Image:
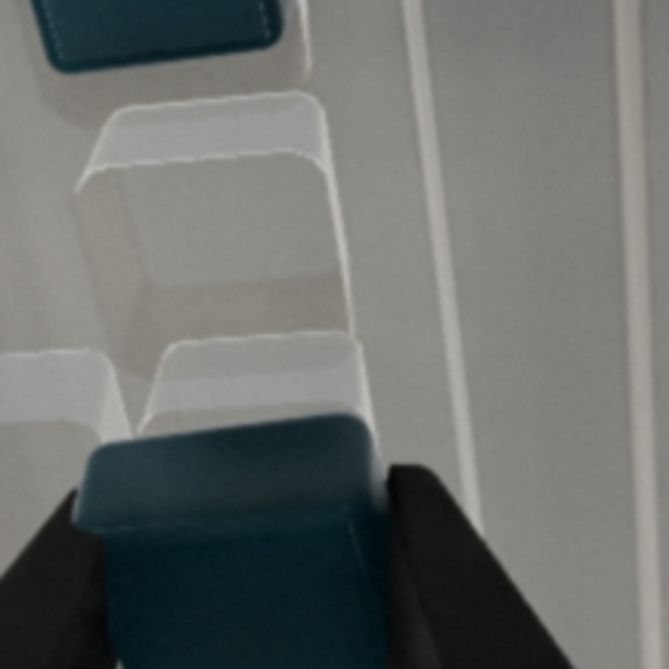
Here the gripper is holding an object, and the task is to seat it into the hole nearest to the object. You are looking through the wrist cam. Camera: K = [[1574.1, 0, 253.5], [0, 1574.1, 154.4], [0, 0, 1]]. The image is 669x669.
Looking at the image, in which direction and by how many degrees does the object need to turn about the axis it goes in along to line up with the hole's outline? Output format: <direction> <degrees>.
clockwise 4
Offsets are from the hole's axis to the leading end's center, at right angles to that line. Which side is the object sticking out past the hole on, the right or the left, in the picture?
right
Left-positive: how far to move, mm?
6 mm
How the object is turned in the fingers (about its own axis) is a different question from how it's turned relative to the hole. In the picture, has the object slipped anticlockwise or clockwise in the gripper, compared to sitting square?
anticlockwise
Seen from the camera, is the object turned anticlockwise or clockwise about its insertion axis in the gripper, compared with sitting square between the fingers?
Anticlockwise
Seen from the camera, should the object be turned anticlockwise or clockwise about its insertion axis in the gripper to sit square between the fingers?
Clockwise
